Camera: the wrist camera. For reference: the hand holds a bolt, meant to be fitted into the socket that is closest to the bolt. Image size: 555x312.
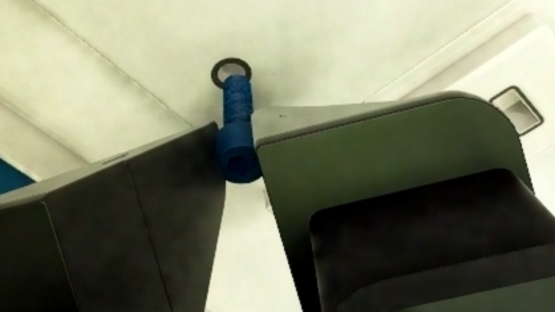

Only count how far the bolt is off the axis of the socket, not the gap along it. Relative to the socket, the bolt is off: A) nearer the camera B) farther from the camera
A
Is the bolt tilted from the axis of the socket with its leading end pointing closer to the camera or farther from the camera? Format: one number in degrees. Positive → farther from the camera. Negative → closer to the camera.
0
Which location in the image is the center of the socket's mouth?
(231, 74)
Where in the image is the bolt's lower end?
(237, 85)
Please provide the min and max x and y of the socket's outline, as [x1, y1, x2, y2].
[217, 63, 245, 85]
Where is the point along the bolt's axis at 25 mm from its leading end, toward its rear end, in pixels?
(242, 153)
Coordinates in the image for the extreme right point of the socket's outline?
(245, 73)
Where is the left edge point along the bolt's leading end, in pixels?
(222, 86)
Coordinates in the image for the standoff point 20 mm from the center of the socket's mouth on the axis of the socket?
(235, 121)
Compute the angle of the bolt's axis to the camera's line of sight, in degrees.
40°
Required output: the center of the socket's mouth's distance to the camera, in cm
15.9 cm
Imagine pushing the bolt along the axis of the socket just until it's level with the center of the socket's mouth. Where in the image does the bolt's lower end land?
(235, 64)
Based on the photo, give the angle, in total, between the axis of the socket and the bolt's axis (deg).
1°
